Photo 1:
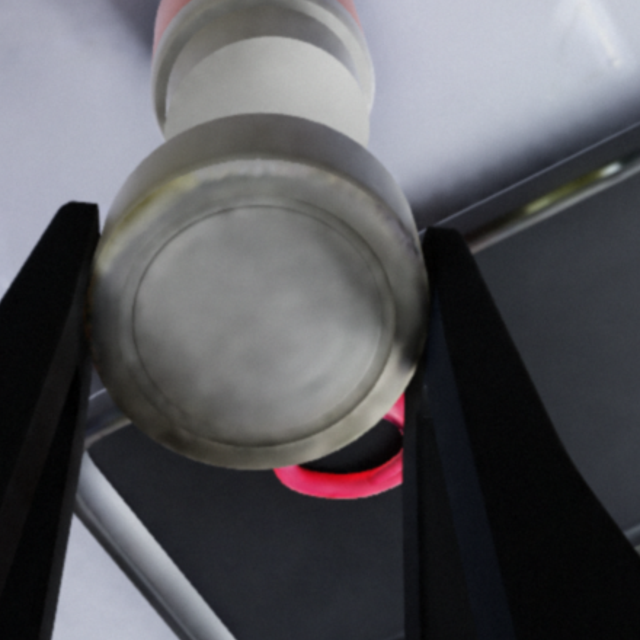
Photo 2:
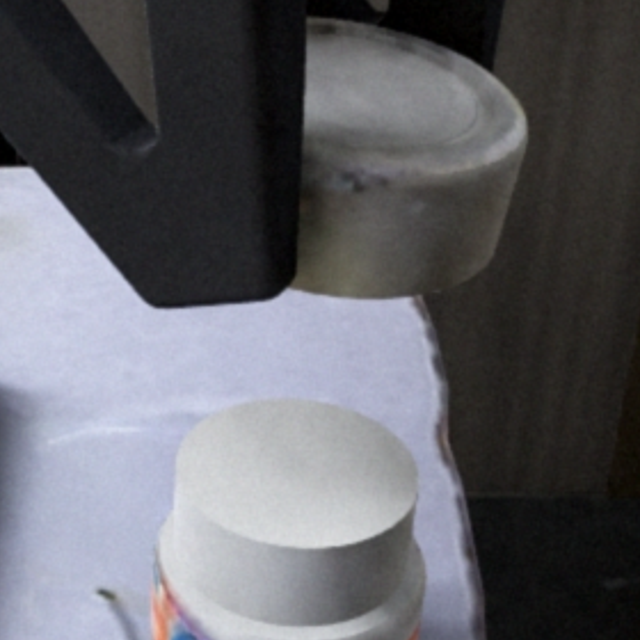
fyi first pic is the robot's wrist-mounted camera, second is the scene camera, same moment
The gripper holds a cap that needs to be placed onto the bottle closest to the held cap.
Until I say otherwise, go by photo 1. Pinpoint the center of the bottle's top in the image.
(268, 133)
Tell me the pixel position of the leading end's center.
(259, 265)
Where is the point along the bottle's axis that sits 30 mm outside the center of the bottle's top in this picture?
(279, 272)
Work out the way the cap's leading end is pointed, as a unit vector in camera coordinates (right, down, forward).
[-0.04, -0.35, 0.94]
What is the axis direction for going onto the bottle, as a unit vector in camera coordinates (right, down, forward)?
[-0.09, -0.44, 0.89]
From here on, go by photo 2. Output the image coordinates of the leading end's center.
(320, 209)
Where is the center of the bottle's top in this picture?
(296, 468)
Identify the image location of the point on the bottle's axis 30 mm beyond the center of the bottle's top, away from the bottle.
(310, 206)
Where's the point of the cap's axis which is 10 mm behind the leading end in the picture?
(339, 109)
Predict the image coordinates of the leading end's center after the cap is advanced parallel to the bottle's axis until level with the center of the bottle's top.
(306, 459)
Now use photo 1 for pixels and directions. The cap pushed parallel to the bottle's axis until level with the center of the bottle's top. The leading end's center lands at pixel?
(252, 133)
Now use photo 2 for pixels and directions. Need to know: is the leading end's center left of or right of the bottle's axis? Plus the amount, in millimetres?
0.9 mm right
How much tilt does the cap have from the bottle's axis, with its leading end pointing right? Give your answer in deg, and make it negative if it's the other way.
-6
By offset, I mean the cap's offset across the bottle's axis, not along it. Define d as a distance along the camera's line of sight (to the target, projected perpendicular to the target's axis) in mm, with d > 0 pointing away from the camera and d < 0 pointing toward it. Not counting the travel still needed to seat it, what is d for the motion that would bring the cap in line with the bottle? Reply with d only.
-1.7
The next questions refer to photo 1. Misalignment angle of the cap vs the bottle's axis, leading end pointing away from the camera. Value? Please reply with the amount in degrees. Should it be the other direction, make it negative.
6
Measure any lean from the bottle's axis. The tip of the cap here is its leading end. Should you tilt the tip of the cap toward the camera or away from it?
toward
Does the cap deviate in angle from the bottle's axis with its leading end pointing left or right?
right
